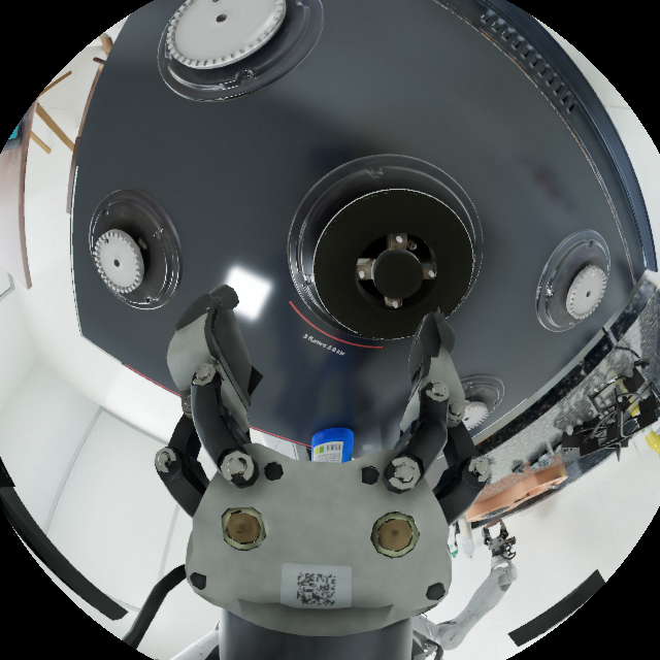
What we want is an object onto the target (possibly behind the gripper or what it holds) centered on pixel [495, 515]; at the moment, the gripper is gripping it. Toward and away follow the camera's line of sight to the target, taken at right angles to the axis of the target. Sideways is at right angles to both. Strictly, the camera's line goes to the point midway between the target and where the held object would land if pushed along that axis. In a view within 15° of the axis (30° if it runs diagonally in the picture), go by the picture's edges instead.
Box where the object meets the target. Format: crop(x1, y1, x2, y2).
crop(440, 470, 550, 580)
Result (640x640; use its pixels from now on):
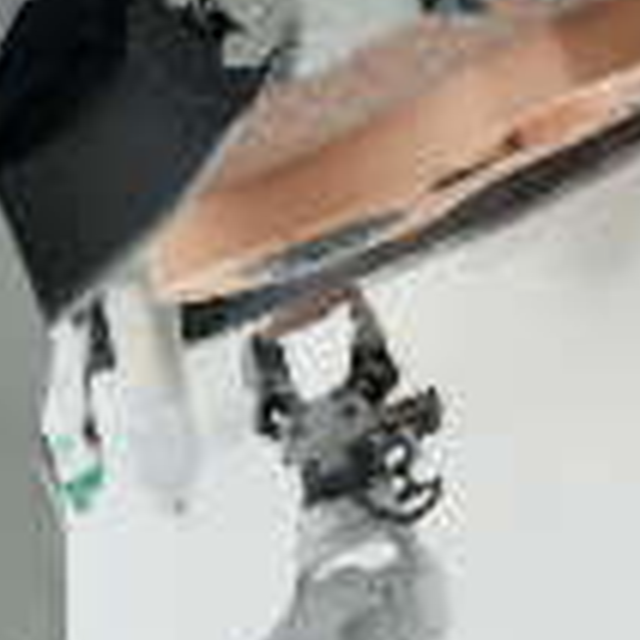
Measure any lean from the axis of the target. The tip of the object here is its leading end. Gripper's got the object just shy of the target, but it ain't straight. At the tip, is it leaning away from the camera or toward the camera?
Toward
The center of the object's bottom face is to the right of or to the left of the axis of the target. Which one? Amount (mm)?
Hard to tell from this view: somewhere between 27 mm left and 9 mm left. A closer look or another angle would help.
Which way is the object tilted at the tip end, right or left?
Left
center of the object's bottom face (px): [307, 310]
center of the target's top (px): [321, 265]
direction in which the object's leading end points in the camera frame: [-0.30, -0.71, 0.64]
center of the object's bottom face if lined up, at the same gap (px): [330, 302]
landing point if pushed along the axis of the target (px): [299, 272]
